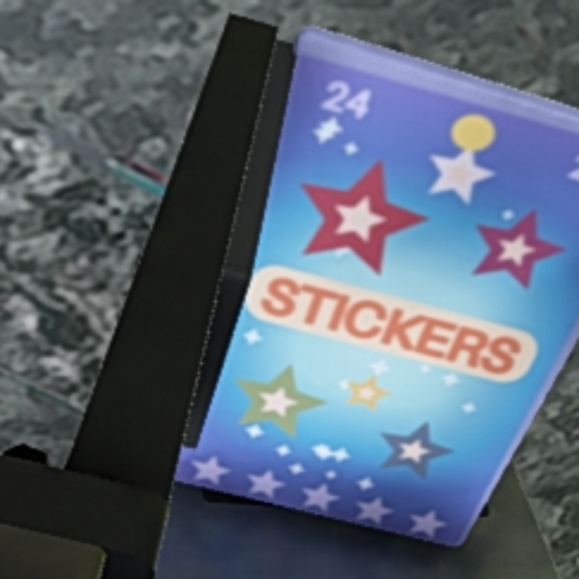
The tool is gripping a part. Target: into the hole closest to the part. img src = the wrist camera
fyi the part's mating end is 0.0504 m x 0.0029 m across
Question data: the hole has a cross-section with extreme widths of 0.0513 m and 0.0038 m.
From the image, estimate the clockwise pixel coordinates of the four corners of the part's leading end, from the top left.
(176, 470), (453, 537), (453, 550), (173, 483)

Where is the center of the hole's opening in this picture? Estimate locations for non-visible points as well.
(351, 502)

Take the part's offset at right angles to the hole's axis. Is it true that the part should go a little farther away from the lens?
Yes

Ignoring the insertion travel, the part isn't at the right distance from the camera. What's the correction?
Move it farther from the camera.

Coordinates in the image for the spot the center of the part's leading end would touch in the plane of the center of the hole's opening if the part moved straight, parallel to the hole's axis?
(313, 517)

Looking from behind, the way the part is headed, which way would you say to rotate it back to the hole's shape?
Counterclockwise.

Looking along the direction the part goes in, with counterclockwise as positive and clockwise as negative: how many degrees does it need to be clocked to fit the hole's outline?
15°

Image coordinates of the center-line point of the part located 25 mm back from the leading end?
(359, 408)

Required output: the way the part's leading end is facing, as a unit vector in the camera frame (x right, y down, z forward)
[-0.28, 0.77, 0.58]

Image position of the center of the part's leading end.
(316, 510)

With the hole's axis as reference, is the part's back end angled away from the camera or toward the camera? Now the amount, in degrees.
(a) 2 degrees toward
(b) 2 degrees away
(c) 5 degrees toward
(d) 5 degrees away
c

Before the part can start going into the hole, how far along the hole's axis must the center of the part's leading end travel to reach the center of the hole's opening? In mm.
2 mm

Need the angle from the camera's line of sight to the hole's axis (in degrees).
47 degrees
